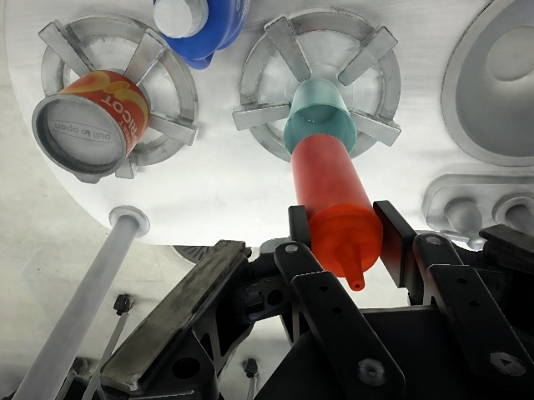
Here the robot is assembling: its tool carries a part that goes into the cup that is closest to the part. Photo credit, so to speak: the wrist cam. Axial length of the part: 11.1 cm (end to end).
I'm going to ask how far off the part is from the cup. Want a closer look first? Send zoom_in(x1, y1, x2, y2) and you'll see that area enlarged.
zoom_in(180, 20, 470, 310)
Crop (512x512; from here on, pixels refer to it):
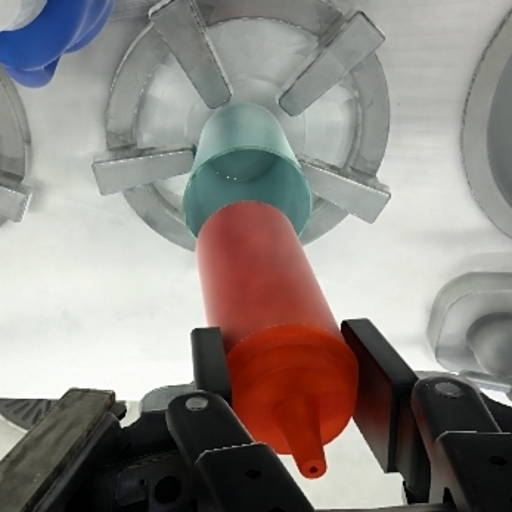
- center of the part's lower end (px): (245, 246)
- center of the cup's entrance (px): (246, 207)
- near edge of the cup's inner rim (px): (241, 148)
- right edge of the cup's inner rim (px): (309, 200)
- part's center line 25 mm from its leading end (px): (255, 279)
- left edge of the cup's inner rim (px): (185, 214)
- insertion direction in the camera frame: [0.07, -0.58, 0.81]
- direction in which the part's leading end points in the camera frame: [-0.01, -0.50, 0.86]
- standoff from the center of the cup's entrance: 29.0 mm
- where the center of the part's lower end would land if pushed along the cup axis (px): (242, 209)
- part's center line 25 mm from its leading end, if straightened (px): (248, 285)
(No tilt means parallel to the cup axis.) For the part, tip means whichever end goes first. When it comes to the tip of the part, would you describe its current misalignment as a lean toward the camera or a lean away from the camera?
Away
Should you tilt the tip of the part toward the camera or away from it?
toward
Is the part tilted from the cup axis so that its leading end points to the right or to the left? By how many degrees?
5° left
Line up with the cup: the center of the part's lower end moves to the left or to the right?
right
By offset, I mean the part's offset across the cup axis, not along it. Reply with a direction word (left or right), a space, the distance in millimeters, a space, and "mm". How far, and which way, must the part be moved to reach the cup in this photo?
right 1.9 mm
